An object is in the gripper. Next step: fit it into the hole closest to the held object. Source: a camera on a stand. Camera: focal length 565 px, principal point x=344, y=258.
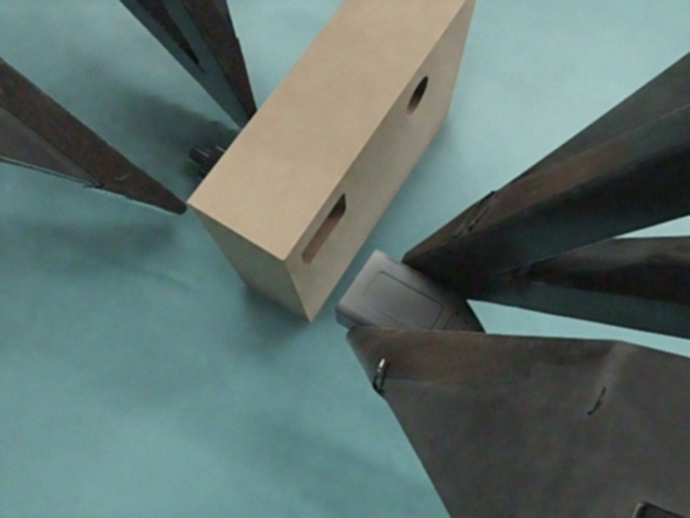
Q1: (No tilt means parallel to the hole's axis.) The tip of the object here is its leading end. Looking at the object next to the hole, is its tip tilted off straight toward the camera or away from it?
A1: Its tip is tilted off away from the camera.
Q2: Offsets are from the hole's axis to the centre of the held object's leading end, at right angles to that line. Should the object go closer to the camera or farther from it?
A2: Farther
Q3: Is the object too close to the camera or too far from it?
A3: Too close
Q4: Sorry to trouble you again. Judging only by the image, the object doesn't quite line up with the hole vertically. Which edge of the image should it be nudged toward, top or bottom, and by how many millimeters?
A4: Top, 7.3 mm
